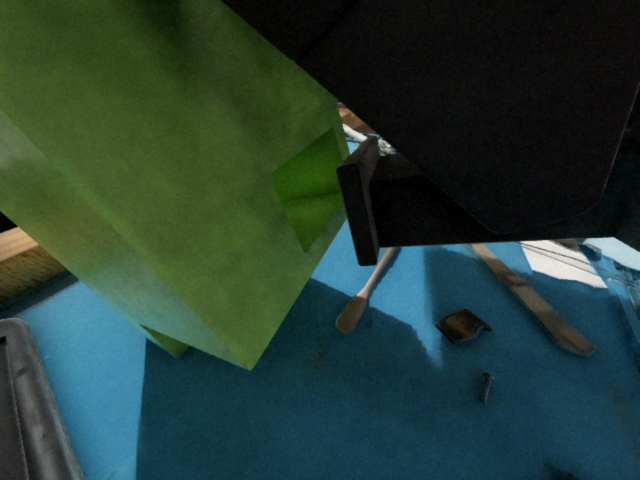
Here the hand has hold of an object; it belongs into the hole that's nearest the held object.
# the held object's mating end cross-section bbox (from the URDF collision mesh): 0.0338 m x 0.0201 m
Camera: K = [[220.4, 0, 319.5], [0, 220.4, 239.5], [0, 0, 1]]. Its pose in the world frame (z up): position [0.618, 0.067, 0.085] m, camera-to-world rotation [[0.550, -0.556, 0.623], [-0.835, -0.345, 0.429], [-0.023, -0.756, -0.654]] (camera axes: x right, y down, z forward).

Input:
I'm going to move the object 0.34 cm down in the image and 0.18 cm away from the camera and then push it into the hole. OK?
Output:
No. That move goes the wrong way. Swing the object's tail end 8° toward the camera, pivoting on its leading end. Roll it 7° counterclockwise, as seen from its tail end. Shift the object 0.34 cm up in the image and 0.18 cm away from the camera. Then guide it straight in.
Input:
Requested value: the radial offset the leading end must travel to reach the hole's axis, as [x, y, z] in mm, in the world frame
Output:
[2.7, 1.3, 2.4]
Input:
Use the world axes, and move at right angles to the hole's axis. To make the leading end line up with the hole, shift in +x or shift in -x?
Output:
+x
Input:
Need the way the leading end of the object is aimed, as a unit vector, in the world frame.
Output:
[-0.29, 0.91, -0.31]
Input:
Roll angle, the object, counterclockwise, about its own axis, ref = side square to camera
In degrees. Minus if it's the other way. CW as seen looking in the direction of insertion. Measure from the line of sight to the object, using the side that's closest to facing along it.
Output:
16
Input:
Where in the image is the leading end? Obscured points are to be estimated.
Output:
(361, 190)
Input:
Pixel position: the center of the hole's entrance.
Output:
(320, 183)
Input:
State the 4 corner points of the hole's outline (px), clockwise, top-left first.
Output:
(265, 170), (333, 126), (351, 190), (305, 254)
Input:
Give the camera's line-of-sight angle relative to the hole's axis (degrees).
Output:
60°
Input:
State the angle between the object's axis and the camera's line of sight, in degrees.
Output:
78°
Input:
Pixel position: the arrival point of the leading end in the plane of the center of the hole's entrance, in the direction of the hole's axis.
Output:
(319, 197)
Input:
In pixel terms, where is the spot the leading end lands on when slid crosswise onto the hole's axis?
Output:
(362, 175)
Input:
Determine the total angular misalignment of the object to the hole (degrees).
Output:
8°
